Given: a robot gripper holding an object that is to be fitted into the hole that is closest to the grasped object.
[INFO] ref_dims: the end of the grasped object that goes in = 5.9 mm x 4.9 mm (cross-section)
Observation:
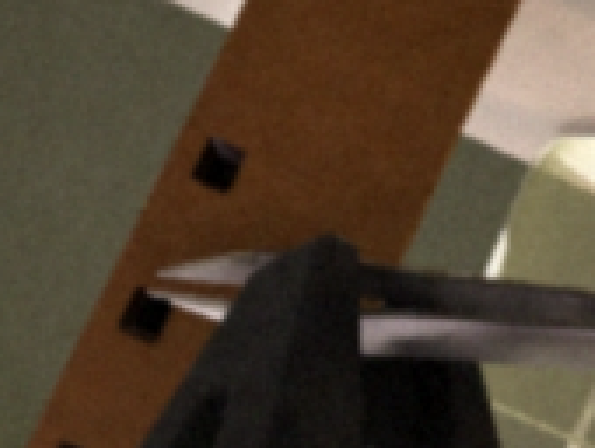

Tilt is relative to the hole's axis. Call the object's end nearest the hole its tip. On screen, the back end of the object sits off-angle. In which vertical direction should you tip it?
Up

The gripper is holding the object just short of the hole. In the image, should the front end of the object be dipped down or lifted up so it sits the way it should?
down

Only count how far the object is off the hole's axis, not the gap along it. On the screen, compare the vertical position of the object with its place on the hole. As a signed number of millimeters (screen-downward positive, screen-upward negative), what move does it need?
+5 mm

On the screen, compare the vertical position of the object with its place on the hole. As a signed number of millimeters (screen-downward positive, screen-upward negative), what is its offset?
-5 mm

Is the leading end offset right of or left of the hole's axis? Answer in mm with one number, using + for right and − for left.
1

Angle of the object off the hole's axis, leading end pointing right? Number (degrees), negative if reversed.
-23

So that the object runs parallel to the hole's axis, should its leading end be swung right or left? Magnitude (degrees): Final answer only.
Right, 23°

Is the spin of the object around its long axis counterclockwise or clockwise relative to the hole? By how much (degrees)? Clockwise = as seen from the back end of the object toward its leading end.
Counterclockwise, 1°
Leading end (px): x=152, y=282
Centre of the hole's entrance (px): x=145, y=315
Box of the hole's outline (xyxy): [115, 283, 175, 346]
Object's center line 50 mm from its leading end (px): x=293, y=298
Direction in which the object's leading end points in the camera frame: [-0.38, 0.07, 0.92]
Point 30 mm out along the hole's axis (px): x=118, y=319

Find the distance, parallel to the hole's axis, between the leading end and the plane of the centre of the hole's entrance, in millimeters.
Unclear from nearly end-on: about 0 to 8 mm. A side view would help.
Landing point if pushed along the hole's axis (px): x=152, y=283
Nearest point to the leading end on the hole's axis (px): x=145, y=315
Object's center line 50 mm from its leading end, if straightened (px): x=101, y=275
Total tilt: 23°
